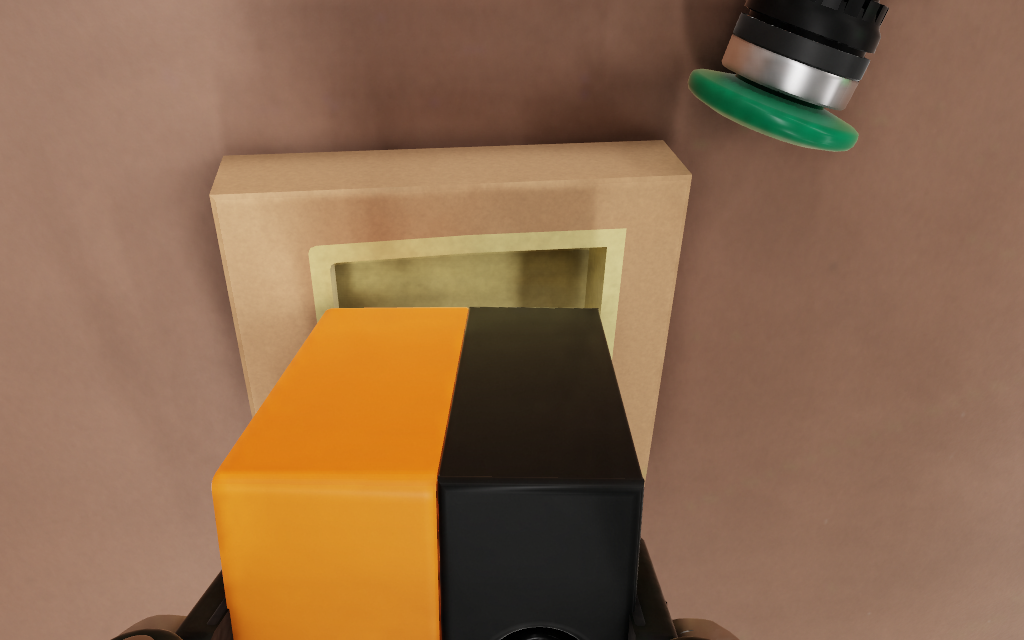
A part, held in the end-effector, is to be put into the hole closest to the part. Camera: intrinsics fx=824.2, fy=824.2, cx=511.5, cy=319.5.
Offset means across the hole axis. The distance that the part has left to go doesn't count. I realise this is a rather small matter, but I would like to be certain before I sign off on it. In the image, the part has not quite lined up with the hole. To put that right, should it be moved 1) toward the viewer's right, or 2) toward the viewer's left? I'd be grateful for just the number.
1

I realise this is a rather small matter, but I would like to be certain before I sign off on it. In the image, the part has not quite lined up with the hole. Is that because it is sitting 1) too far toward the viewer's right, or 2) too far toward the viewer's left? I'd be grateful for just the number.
2

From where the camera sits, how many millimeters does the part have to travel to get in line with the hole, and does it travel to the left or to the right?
4.5 mm, to the right

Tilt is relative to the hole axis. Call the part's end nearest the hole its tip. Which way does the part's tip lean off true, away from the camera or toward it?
Away

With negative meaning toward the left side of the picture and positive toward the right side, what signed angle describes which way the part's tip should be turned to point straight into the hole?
-8°

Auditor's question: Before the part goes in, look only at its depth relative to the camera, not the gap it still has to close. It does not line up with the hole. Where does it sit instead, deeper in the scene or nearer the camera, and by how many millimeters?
Deeper in the scene, 7.7 mm
